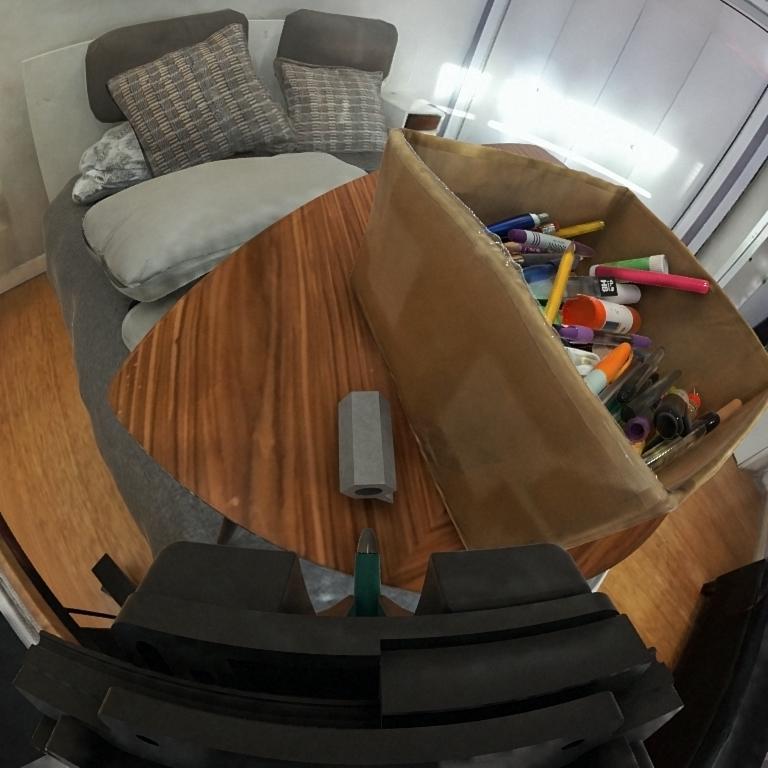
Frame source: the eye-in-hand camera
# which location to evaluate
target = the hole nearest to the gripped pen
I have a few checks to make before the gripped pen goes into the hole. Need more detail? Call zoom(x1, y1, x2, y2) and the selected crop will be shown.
zoom(290, 440, 490, 640)
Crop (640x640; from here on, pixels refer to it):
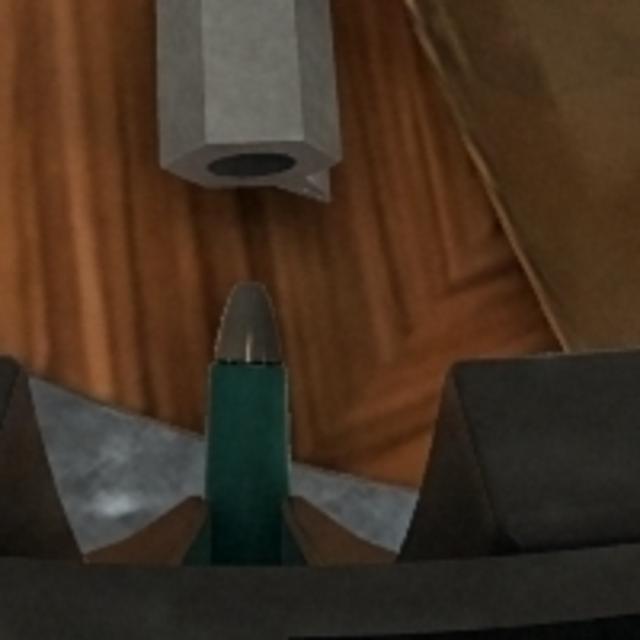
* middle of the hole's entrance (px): (251, 165)
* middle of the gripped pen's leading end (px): (249, 283)
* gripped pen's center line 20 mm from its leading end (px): (247, 435)
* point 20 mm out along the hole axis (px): (259, 314)
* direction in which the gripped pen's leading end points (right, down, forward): [0.00, -0.91, 0.41]
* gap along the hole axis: 15 mm
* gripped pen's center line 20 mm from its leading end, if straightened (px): (258, 435)
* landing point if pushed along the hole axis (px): (243, 170)

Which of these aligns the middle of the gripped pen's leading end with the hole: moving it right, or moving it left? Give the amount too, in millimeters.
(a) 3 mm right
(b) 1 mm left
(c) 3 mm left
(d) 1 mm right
d

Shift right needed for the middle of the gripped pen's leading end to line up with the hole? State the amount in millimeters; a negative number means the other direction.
1

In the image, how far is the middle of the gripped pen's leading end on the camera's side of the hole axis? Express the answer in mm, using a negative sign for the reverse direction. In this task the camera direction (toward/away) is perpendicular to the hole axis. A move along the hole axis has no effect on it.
-2

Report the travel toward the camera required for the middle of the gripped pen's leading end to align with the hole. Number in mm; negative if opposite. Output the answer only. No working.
2

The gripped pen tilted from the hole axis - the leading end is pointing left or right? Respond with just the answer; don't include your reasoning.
right

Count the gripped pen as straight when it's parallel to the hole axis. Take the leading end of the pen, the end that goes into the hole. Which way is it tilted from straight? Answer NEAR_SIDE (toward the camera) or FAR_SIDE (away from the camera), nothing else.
NEAR_SIDE

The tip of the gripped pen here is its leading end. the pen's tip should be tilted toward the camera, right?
no
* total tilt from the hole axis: 9°
